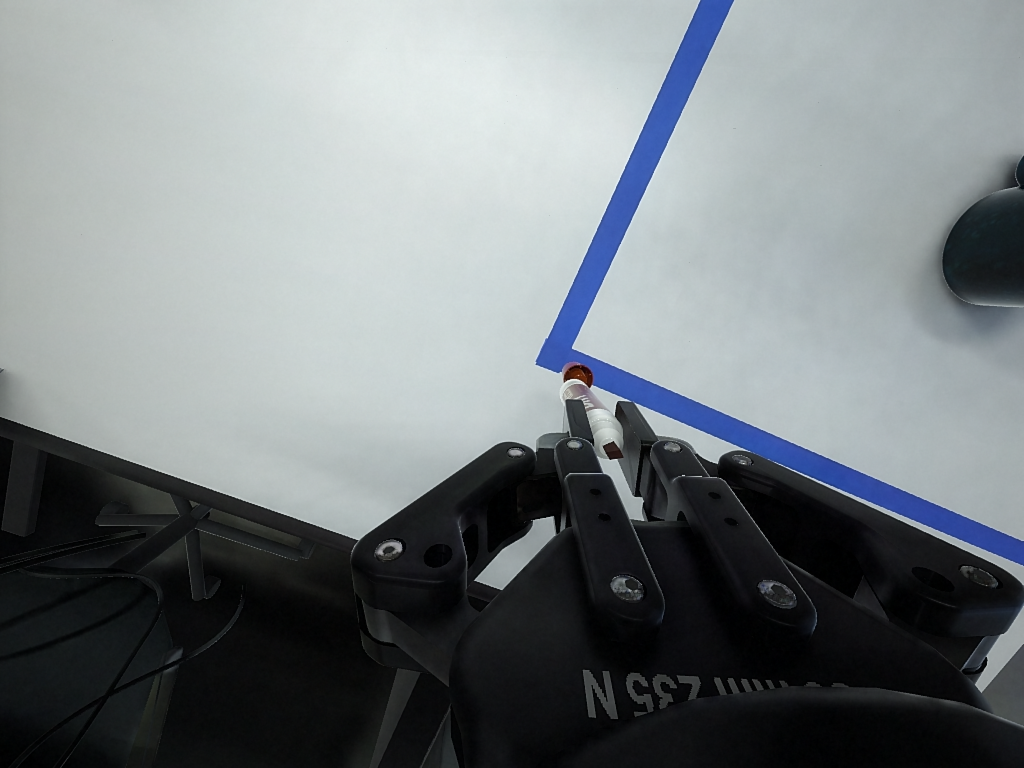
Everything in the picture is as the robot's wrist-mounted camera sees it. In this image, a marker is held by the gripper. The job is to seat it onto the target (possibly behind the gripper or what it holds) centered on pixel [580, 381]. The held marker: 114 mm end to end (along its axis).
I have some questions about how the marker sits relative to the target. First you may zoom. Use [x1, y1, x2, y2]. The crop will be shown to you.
[550, 350, 650, 450]
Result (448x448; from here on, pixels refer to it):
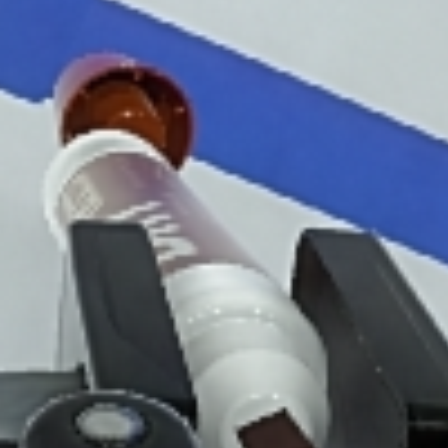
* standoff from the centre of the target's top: 3.0 mm
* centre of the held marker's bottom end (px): (107, 193)
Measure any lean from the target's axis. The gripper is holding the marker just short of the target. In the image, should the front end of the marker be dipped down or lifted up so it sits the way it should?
up
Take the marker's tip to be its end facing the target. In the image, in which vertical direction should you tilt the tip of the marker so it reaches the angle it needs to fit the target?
Up
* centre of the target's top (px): (134, 139)
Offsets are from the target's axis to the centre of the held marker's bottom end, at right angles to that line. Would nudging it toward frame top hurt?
No
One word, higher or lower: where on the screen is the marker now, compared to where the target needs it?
lower
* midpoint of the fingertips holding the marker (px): (207, 328)
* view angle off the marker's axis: 13°
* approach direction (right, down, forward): [-0.01, -0.23, 0.97]
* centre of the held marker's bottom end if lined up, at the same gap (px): (138, 144)
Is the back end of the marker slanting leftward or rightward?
It slants leftward.
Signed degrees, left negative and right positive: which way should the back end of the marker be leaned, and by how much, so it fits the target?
+3°
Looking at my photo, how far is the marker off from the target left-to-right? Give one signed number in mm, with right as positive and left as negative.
-4.0 mm
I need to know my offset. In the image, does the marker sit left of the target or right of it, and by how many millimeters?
Left of it, 4.0 mm
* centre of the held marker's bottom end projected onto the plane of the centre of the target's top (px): (103, 188)
